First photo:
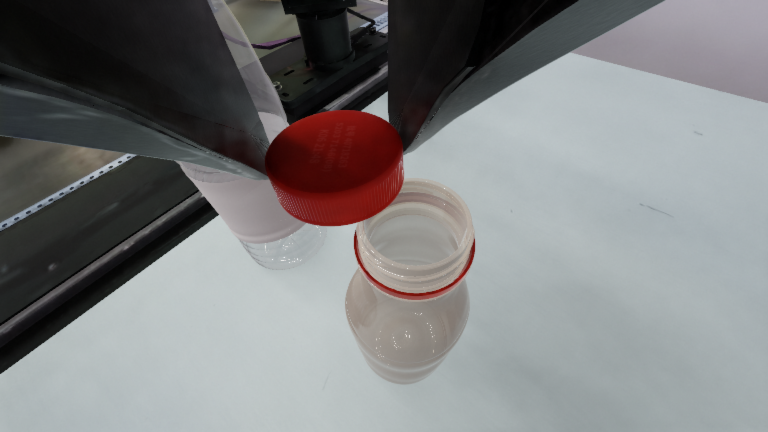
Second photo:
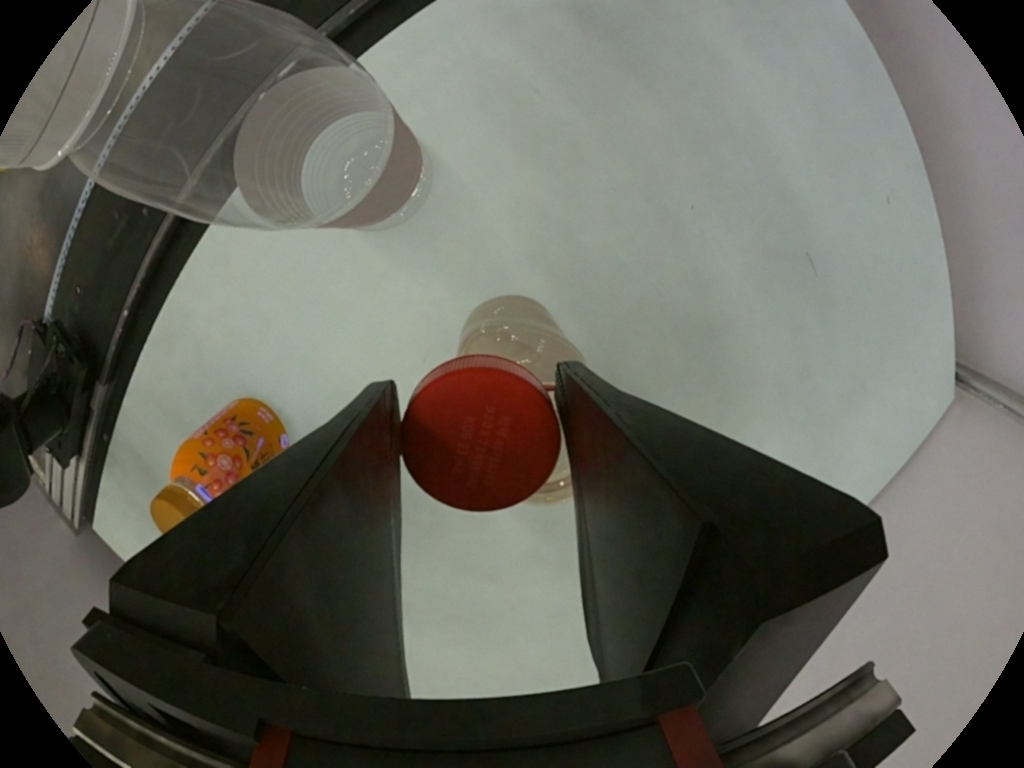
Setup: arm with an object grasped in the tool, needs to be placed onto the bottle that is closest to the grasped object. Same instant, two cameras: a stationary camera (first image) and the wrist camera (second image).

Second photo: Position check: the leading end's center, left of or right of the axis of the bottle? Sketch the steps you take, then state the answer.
Leading end at (480, 427), bottle at (549, 464)
Gap along the axis ≈ 6.2 mm
Pushed straight on, it lands at (480, 417)
Its miss has a component of 61.2 px left
Scale that way ≈ 3.47 px/mm
Offset = 61.2 / 3.47 = 17.6 mm
Answer: left
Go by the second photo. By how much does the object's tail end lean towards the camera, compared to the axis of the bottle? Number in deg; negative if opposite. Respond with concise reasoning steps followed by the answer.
Leading end at (480, 427)
10 mm back along its center line: (480, 445)
If it were straight, that would be at (480, 447)
The difference has a component of 2.2 px towards the camera
At about 3.55 px/mm, that's 2.2 / 3.55 = 0.6 mm
Its tail end leans asin(0.6 / 10) = 3° that way, so its leading end points away from the camera
Answer: 3
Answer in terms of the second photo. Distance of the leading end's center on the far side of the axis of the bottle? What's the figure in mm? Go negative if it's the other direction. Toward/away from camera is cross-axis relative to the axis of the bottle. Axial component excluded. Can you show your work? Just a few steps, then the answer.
The second photo: leading end at (480, 427), bottle at (549, 464)
The first photo: leading end at (340, 176), bottle at (414, 218)
Let g be the gap along the axis, d the offset away from the second photo's camera, and s the offset to the right in the second photo
s ≈ -17.7 mm
In the second photo it looks -13.9 mm out along the axis: 0.58 g + 0.81 d + 0.1 s = -13.9
In the first photo it looks 11.7 mm out along the axis: 0.58 g - 0.73 d + 0.34 s = 11.7
Solving: g = 6.2 mm, d = -19.4 mm
Answer: -19.4
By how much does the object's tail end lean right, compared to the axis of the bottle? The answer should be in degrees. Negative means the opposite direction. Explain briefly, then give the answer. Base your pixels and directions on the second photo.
Leading end at (480, 427)
10 mm back along its center line: (480, 445)
If it were straight, that would be at (480, 447)
The difference has a component of 0.5 px right
At about 4.13 px/mm, that's 0.5 / 4.13 = 0.1 mm
Its tail end leans asin(0.1 / 10) = 1° that way, so its leading end points left
Answer: 1
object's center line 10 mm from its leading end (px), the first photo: (334, 150)
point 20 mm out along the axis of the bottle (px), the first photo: (418, 171)
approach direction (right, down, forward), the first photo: [0.05, 0.59, 0.81]
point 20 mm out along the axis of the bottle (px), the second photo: (560, 506)
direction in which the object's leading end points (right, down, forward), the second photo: [-0.07, -0.32, 0.95]
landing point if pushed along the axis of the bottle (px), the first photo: (343, 189)
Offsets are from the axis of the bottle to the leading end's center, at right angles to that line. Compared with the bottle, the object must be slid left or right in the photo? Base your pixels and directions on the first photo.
Right
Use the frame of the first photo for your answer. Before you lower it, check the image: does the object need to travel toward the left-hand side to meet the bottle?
No
